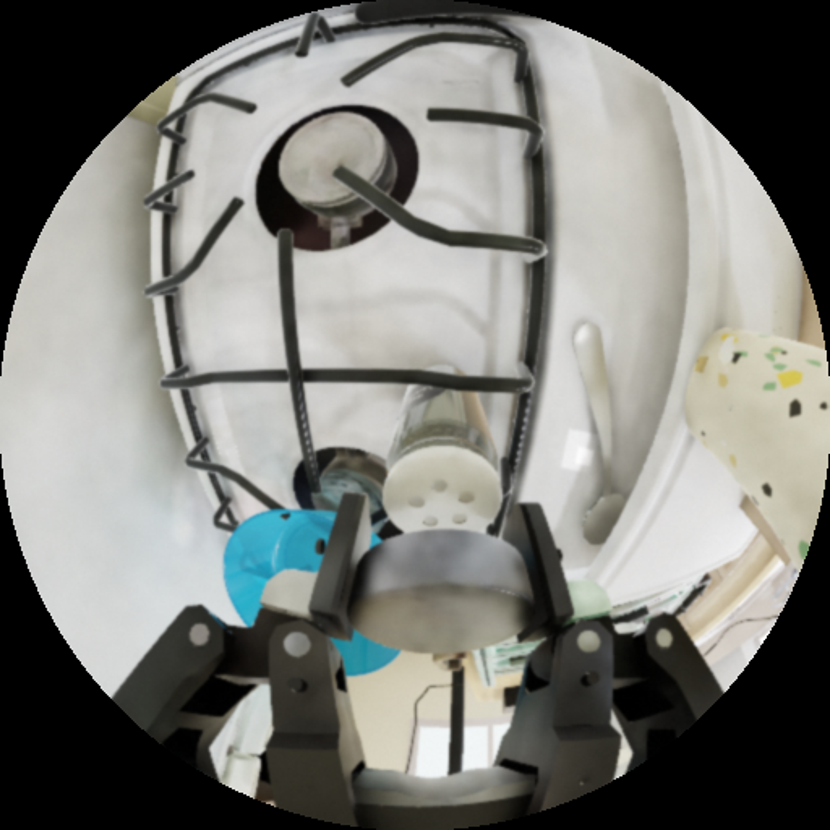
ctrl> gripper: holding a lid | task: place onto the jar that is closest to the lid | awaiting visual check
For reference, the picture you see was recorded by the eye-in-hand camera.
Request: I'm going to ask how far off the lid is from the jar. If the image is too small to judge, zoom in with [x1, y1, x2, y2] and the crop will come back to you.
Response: [290, 400, 540, 650]
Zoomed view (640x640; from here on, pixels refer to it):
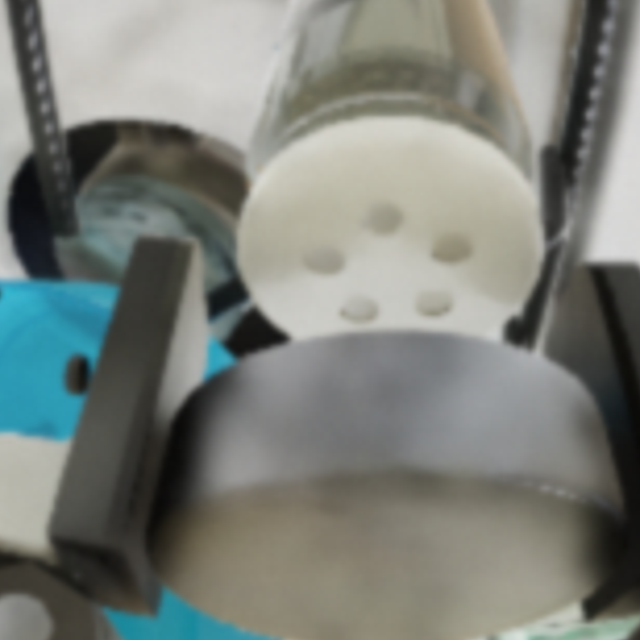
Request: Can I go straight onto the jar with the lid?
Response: Not yet. Shift the lid 0.002 m toward the viewer. Then guide it straight on.
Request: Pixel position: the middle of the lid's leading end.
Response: [386, 464]
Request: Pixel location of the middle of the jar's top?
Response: [390, 270]
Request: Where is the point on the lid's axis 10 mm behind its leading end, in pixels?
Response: [386, 549]
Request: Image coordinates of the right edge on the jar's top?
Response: [545, 265]
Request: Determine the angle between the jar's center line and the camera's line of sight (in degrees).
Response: 43.1
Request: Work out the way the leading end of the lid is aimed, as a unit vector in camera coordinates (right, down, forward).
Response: [0.05, -0.42, 0.90]
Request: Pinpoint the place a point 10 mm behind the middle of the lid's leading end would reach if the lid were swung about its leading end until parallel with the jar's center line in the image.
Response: [384, 549]
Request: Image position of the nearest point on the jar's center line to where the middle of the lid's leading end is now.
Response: [390, 452]
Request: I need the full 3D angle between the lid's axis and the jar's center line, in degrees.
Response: 1.1
